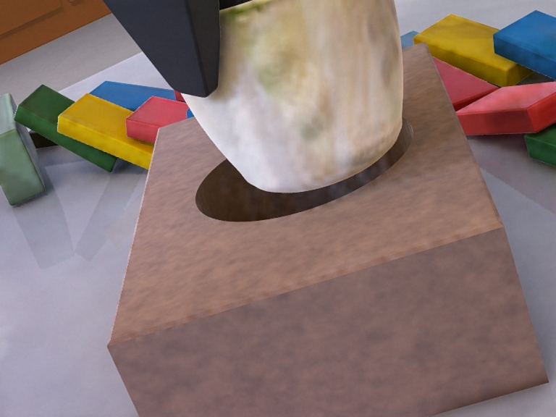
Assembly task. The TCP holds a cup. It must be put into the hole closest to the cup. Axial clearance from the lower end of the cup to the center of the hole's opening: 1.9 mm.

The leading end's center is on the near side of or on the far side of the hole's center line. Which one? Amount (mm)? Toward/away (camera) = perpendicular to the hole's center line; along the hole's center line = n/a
near side, 8.6 mm

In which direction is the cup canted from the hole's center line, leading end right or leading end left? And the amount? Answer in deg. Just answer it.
right, 1°

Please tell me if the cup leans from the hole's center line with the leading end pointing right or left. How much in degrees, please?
right, 1°

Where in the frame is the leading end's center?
[326, 160]

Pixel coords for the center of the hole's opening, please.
[302, 162]

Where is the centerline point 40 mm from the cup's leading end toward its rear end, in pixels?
[272, 11]

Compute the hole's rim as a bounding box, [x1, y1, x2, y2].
[195, 111, 413, 221]

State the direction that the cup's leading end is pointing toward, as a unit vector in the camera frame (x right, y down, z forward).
[0.33, 0.86, 0.38]

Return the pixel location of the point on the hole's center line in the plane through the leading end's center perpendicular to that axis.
[300, 156]

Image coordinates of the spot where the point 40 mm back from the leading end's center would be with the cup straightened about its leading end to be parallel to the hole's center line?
[274, 10]

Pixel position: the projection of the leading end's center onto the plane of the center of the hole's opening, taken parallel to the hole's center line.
[329, 167]

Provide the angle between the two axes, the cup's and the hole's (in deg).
1°
